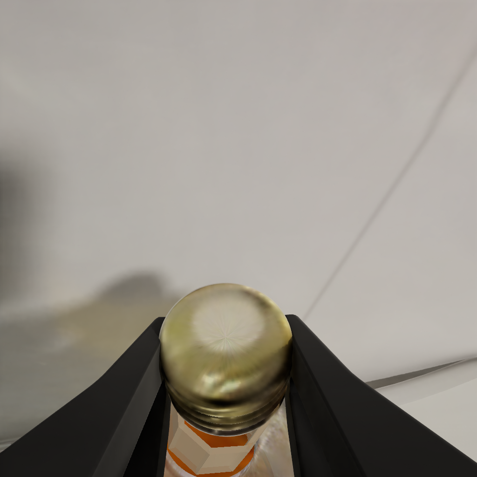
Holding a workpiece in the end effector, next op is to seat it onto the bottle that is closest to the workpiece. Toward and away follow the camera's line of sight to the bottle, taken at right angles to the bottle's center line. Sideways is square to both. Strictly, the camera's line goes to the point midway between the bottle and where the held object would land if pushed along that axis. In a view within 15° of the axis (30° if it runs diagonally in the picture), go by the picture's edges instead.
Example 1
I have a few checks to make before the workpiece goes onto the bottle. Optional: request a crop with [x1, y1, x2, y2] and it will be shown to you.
[120, 257, 340, 477]
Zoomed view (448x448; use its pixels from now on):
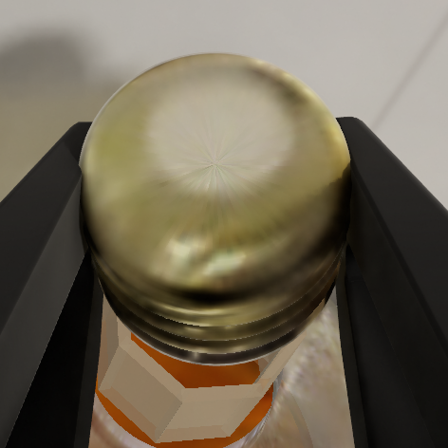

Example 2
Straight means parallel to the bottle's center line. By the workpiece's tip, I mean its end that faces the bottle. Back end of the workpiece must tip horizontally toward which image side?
Right

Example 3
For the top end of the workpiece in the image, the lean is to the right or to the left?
left

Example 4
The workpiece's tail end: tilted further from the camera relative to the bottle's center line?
No

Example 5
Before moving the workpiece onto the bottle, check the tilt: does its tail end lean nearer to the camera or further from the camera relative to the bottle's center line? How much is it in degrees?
Nearer, 11°

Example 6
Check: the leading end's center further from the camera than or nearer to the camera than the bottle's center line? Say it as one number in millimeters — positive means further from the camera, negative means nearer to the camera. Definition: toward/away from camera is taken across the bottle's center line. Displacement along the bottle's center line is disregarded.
+5

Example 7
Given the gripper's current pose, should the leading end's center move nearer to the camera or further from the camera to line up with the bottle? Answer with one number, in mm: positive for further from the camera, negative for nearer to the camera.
-5
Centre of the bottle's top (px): (210, 301)
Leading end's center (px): (218, 235)
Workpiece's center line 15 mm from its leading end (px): (219, 182)
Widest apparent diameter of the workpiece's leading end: 248 px
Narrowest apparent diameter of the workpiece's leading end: 241 px
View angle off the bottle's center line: 26°
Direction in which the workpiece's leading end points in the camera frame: [-0.03, 0.59, 0.80]
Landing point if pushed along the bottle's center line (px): (209, 252)
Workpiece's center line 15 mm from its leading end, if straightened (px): (253, 171)
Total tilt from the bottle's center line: 15°
